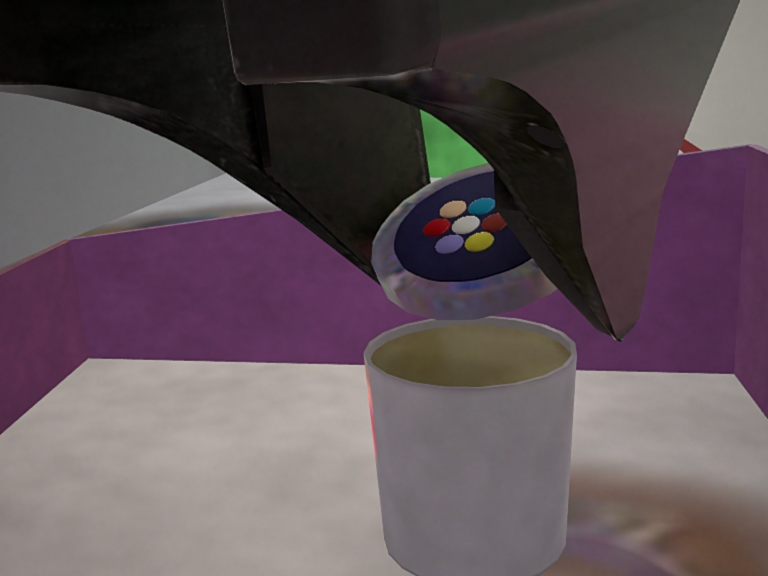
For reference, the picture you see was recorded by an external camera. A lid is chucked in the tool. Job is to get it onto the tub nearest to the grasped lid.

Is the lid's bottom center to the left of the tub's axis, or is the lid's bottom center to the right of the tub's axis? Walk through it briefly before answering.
Bottom at (486, 242), tub at (469, 347)
Gap along the axis ≈ 20.6 mm
Pushed straight on, it lands at (488, 335)
Its miss has a component of 19.5 px right
Scale that way ≈ 4.75 px/mm
Offset = 19.5 / 4.75 = 4.1 mm
So: Right

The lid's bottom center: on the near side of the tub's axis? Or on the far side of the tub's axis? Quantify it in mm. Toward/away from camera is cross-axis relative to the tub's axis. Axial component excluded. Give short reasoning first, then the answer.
Bottom at (486, 242), tub at (469, 347)
Gap along the axis ≈ 20.6 mm
Pushed straight on, it lands at (488, 335)
Its miss has a component of 11.8 px to the far side
Scale that way ≈ 1.58 px/mm
Offset = 11.8 / 1.58 = 7.5 mm
So: Far side, 7.5 mm

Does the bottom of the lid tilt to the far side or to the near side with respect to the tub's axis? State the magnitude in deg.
Far side, 23 deg

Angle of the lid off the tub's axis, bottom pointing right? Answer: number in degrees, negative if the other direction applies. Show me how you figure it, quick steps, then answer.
Bottom at (486, 242)
10 mm back along its center line: (474, 204)
If it were straight, that would be at (485, 195)
The difference has a component of 11.7 px left
At about 4.92 px/mm, that's 11.7 / 4.92 = 2.4 mm
Its top leans asin(2.4 / 10) = 14° that way, so its bottom points right
So: 14

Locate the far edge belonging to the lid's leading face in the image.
(474, 184)

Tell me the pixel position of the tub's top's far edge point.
(469, 326)

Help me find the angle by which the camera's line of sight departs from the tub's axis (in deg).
70 deg

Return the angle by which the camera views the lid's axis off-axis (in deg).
55 deg

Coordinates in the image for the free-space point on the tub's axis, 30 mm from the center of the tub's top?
(465, 205)

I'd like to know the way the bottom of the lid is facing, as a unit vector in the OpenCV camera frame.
[0.32, 0.75, 0.57]
